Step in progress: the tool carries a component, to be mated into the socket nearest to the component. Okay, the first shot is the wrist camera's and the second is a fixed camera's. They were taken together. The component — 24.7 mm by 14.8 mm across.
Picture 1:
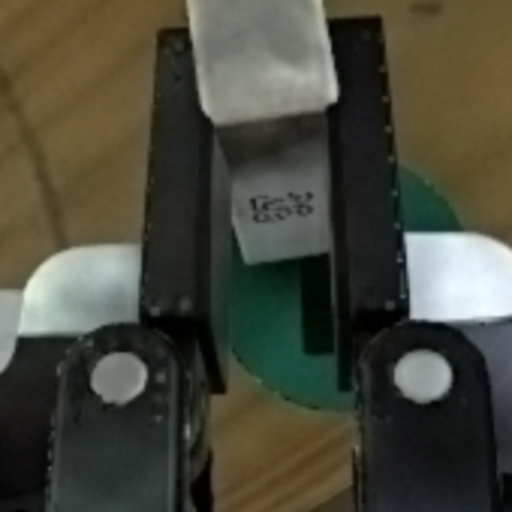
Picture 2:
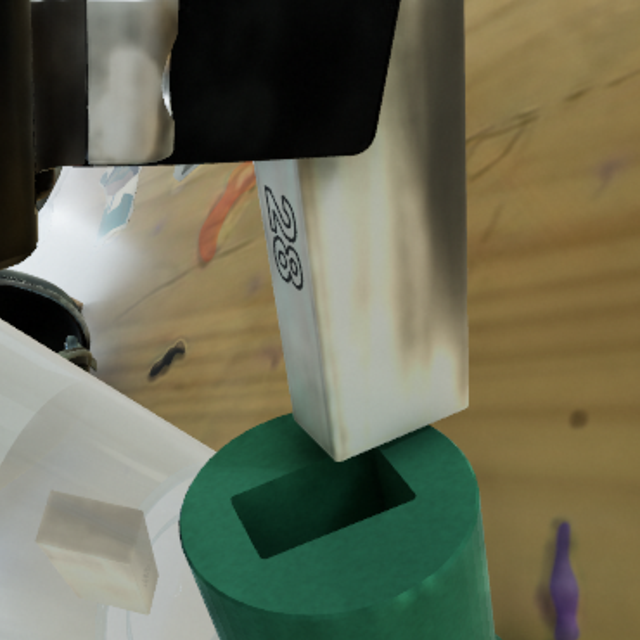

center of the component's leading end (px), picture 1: (277, 193)
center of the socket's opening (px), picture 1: (345, 281)
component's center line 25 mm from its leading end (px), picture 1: (272, 151)
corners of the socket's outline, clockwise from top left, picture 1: (297, 212), (385, 207), (393, 350), (303, 355)
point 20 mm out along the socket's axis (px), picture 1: (351, 269)
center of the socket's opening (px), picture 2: (318, 497)
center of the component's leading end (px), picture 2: (378, 414)
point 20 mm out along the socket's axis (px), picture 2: (293, 402)
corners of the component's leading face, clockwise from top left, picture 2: (292, 420), (416, 369), (471, 408), (337, 465)
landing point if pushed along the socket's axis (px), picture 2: (379, 420)
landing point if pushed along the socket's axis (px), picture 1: (277, 194)
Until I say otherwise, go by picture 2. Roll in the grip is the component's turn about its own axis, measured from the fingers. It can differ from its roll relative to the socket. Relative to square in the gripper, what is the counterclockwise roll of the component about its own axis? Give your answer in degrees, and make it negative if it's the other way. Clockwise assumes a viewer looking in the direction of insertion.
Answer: 7
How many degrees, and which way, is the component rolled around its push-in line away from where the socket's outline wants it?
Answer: 7° counterclockwise.
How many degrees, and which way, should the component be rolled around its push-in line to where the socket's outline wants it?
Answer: 7° clockwise.
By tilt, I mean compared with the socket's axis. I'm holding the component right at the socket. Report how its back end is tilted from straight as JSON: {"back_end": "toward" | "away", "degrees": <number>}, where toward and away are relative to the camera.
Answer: {"back_end": "away", "degrees": 2}
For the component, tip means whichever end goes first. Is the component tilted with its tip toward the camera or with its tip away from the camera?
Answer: It's tilted 2° with its tip toward the camera.
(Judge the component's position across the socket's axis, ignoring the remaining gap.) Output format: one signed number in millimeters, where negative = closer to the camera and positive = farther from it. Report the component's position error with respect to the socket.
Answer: 15.6
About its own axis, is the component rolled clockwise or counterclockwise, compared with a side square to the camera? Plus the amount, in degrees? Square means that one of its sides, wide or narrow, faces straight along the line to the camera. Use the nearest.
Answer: counterclockwise, 30°
